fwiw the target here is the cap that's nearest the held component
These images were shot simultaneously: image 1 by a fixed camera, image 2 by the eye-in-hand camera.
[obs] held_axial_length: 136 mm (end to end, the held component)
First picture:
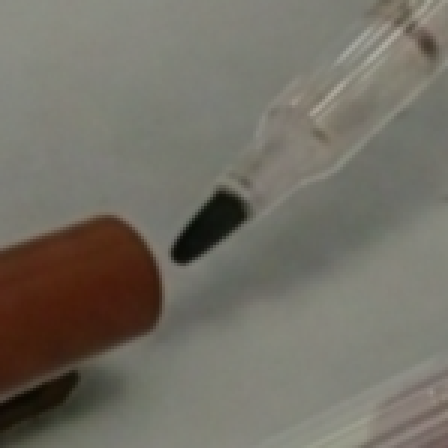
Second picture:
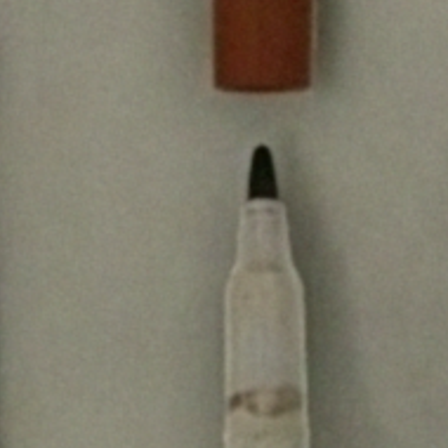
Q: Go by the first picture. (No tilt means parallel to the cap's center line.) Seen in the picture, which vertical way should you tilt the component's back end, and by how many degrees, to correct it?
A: Down, 21.0°
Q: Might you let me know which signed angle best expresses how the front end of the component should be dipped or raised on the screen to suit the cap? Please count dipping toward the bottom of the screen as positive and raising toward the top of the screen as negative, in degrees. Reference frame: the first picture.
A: -21.0°
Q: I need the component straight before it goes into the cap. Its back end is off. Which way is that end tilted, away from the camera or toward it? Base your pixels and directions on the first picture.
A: Toward the camera.
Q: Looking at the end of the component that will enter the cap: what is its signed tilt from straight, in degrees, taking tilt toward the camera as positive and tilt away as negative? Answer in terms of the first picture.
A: -12.2°
